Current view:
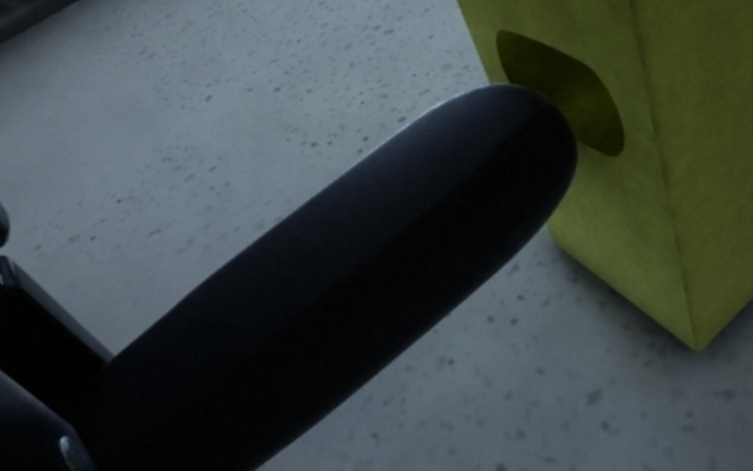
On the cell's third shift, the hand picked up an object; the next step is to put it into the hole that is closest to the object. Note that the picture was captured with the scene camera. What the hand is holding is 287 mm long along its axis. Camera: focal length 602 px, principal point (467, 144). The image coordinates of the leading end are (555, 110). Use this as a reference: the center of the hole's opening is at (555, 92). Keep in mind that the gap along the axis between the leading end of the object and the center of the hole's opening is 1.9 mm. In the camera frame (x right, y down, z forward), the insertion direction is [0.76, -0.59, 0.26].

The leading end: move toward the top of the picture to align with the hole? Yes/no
Yes
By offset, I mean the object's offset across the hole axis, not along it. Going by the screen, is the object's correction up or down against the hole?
The correction is up on the screen.
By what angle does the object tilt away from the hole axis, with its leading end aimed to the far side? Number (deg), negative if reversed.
-1
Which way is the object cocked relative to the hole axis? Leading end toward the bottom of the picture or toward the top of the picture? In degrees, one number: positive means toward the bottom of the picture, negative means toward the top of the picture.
0
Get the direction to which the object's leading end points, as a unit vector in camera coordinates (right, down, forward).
[0.76, -0.60, 0.24]
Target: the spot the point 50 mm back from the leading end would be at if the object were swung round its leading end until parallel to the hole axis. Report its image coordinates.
(320, 296)
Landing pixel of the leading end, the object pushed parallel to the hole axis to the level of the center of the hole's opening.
(563, 104)
